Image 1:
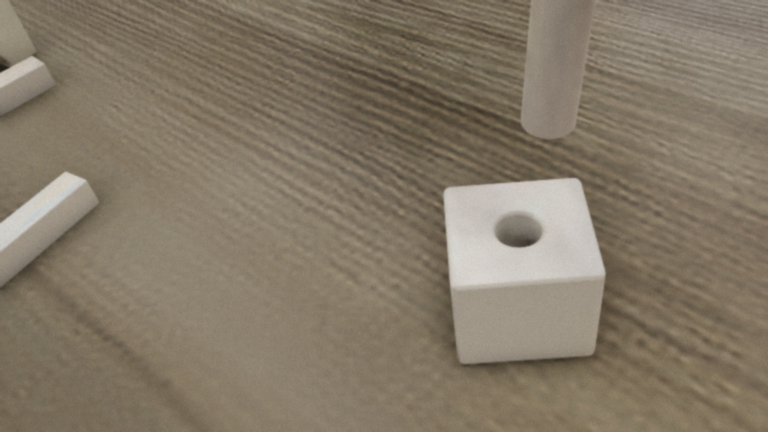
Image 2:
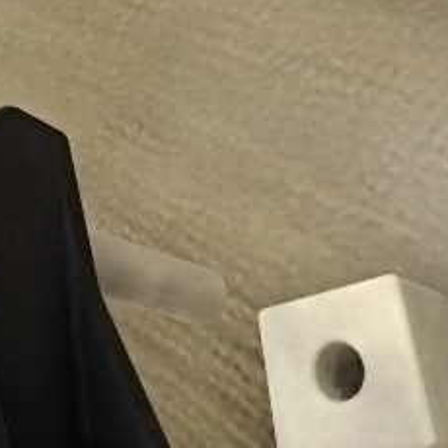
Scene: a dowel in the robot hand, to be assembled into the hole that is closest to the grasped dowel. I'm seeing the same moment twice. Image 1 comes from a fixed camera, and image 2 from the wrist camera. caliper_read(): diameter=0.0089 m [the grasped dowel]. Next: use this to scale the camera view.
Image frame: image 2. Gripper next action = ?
Tilt the dowel's tail end 4° toward the camera, pivoting on its leading end. Move the dowel 0.59 cm down in the image and 0.67 cm toward the camera. Then guide it straight in.
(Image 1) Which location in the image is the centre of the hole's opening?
(518,227)
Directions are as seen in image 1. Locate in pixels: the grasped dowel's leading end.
(547,122)
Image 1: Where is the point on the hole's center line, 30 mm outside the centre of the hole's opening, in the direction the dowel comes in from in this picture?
(519,110)
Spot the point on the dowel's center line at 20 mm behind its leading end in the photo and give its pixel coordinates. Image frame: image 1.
(561,15)
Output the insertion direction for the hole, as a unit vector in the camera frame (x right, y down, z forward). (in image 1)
[0.13, 0.70, 0.70]
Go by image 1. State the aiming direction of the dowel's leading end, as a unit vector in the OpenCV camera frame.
[0.07, 0.68, 0.73]
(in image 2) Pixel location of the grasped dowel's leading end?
(206,297)
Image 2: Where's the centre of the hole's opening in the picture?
(336,370)
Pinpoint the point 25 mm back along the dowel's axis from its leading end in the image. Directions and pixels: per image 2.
(99,264)
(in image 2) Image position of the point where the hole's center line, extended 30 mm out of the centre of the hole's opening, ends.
(243,347)
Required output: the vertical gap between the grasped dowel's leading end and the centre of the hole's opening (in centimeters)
3.32 cm
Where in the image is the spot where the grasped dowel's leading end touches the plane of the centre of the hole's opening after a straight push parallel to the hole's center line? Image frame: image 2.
(310,328)
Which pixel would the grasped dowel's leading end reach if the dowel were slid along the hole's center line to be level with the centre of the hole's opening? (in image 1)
(542,255)
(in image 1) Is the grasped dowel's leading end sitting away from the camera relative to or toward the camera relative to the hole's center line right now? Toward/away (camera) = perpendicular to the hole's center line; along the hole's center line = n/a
Toward
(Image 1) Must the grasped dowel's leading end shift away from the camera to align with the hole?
Yes
